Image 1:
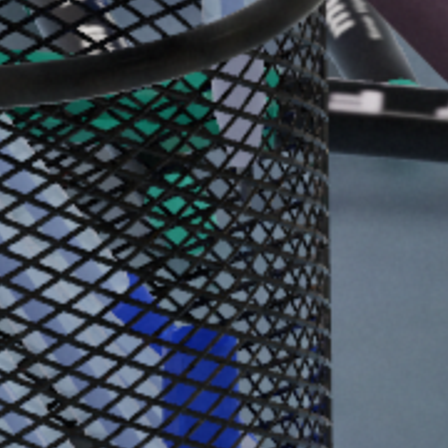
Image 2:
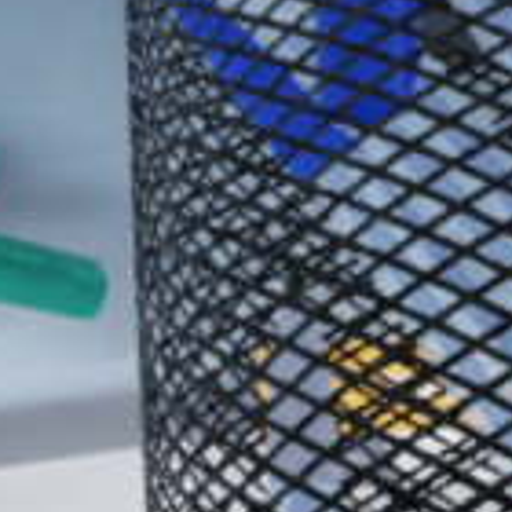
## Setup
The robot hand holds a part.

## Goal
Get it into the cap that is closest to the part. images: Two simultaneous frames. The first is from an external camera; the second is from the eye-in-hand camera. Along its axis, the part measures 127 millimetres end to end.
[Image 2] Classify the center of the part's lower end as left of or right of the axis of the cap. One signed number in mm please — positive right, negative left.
-7.6
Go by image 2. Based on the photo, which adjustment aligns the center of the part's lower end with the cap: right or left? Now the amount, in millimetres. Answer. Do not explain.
right, 7.6 mm
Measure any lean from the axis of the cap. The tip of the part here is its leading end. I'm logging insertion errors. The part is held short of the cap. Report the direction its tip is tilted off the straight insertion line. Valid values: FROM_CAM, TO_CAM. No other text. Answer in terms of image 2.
TO_CAM
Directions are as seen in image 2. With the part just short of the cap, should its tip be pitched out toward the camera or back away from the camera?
Back away from the camera
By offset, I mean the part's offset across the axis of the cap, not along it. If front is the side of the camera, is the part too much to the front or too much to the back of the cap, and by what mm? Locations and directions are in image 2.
Too much to the front, 0.8 mm.
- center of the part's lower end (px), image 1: (247, 206)
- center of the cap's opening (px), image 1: (199, 338)
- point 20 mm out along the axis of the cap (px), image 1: (194, 194)
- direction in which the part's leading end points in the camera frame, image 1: [0.09, 0.90, 0.43]
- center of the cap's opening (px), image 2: (363, 113)
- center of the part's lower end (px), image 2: (294, 253)
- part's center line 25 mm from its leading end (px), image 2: (303, 489)
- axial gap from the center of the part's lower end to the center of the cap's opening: 16.3 mm
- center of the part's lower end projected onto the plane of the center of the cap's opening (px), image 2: (290, 112)
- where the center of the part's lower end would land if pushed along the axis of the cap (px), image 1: (250, 323)
